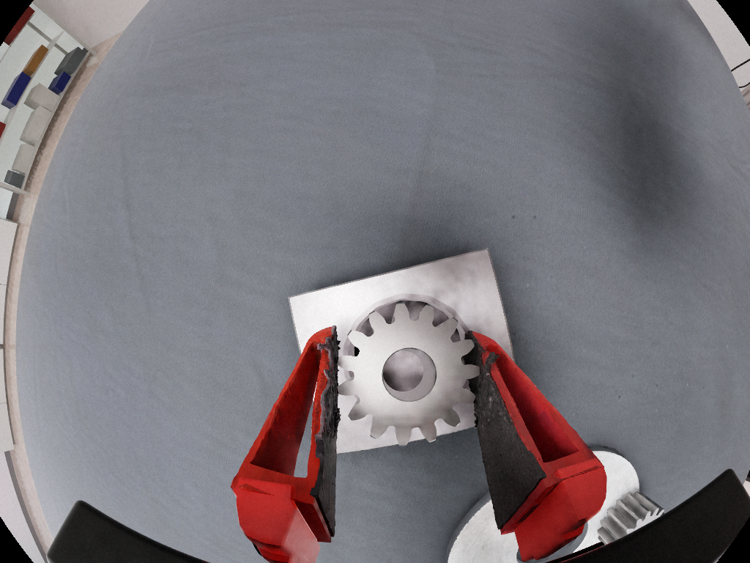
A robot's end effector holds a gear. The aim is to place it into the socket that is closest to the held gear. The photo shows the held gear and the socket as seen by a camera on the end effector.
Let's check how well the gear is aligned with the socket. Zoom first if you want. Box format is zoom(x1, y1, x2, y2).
zoom(300, 290, 510, 500)
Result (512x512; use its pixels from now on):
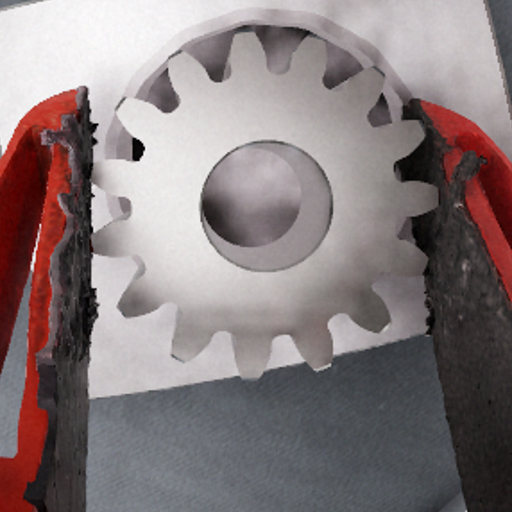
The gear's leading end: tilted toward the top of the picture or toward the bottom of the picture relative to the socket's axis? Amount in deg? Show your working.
Leading end at x=251, y=197
20 mm back along its center line: x=262, y=204
If it were straight, that would be at x=251, y=228
The difference has a component of 23.2 px toward the top of the picture
At about 7.81 px/mm, that's 23.2 / 7.81 = 3.0 mm
Its back end leans asin(3.0 / 20) = 9° that way, so its leading end points toward the bottom of the picture
Answer: down, 9°
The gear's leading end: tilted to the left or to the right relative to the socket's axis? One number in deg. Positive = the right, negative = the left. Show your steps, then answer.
Leading end at x=251, y=197
20 mm back along its center line: x=262, y=204
If it were straight, that would be at x=251, y=228
The difference has a component of 11.6 px to the right
At about 8.12 px/mm, that's 11.6 / 8.12 = 1.4 mm
Its back end leans asin(1.4 / 20) = 4° that way, so its leading end points to the left
Answer: -4
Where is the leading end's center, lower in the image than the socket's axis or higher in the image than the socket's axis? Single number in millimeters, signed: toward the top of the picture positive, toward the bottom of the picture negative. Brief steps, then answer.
Leading end at x=251, y=197, socket at x=266, y=171
Gap along the axis ≈ 4.4 mm
Pushed straight in, it lands at x=251, y=192
Its miss has a component of 21.2 px toward the bottom of the picture
Scale that way ≈ 6.28 px/mm
Offset = 21.2 / 6.28 = 3.4 mm
Answer: -3.4
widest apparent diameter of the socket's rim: 299 px
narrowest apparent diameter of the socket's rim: 291 px
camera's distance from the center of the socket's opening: 11.7 cm
